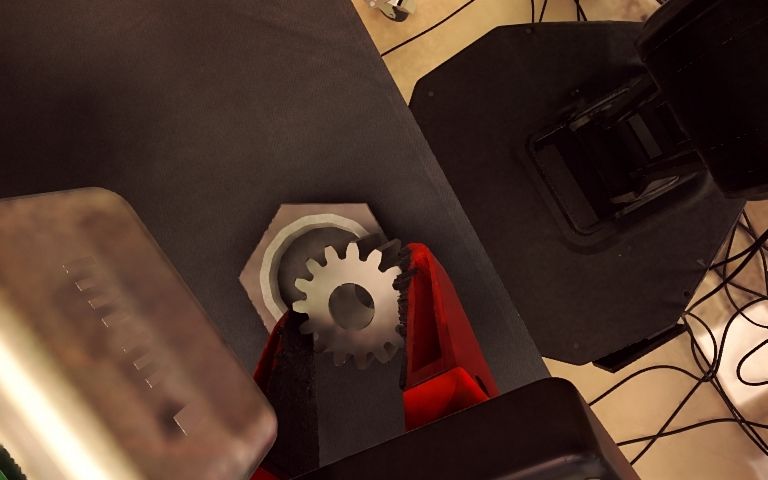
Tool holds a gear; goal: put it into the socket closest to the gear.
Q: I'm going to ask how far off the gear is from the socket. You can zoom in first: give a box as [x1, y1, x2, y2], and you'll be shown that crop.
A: [230, 110, 560, 440]
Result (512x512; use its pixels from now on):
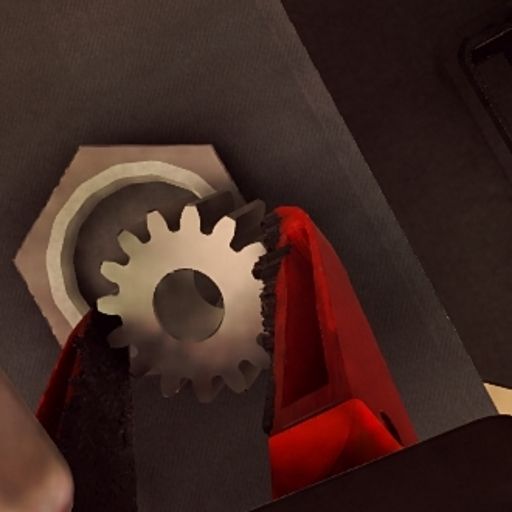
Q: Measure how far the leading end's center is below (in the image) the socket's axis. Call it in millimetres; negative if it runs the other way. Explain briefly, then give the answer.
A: Leading end at (223,277), socket at (145,258)
Gap along the axis ≈ 11.2 mm
Pushed straight in, it lands at (224,276)
Its miss has a component of 18.1 px toward the bottom of the picture
Scale that way ≈ 3.93 px/mm
Offset = 18.1 / 3.93 = 4.6 mm
Answer: 4.6
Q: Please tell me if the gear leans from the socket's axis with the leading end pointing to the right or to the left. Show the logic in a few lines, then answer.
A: Leading end at (223,277)
20 mm back along its center line: (196,299)
If it were straight, that would be at (222,279)
The difference has a component of 26.4 px to the left
At about 4.7 px/mm, that's 26.4 / 4.7 = 5.6 mm
Its back end leans asin(5.6 / 20) = 16° that way, so its leading end points to the right
Answer: right
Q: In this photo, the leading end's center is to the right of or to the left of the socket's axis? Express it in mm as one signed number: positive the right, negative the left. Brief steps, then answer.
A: Leading end at (223,277), socket at (145,258)
Gap along the axis ≈ 11.2 mm
Pushed straight in, it lands at (224,276)
Its miss has a component of 79.2 px to the right
Scale that way ≈ 3.91 px/mm
Offset = 79.2 / 3.91 = 20.3 mm
Answer: 20.3
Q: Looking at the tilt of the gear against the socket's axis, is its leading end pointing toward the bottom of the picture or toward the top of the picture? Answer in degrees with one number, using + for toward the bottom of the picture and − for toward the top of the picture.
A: -12
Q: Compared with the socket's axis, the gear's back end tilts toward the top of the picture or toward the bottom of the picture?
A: down
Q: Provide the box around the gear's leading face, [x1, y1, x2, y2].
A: [143, 190, 310, 362]
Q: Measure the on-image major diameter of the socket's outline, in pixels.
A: 170 px
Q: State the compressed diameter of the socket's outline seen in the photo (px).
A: 168 px
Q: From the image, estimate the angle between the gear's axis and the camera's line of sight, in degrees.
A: 22 degrees
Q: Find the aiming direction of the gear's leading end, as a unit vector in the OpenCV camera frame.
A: [0.27, -0.13, 0.95]
